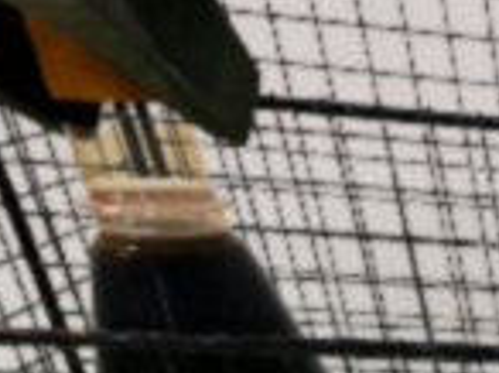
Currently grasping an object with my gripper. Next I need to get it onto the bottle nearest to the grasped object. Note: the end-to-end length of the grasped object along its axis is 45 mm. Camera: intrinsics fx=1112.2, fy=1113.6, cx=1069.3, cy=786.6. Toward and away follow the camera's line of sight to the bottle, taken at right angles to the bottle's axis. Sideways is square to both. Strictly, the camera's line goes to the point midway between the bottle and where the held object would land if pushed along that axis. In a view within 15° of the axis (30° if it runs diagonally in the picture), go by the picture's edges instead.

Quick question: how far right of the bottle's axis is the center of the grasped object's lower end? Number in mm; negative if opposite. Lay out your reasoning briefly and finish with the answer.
Bottom at (135, 97), bottle at (151, 187)
Gap along the axis ≈ 19.9 mm
Pushed straight on, it lands at (167, 190)
Its miss has a component of 14.9 px right
Scale that way ≈ 4.97 px/mm
Offset = 14.9 / 4.97 = 3.0 mm
=> +3.0
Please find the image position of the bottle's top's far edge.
(147, 177)
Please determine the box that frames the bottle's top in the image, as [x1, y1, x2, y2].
[85, 177, 214, 197]
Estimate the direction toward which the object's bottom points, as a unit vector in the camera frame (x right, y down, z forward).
[-0.05, 0.82, 0.57]
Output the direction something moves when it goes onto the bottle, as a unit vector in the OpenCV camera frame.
[-0.10, 0.80, 0.59]
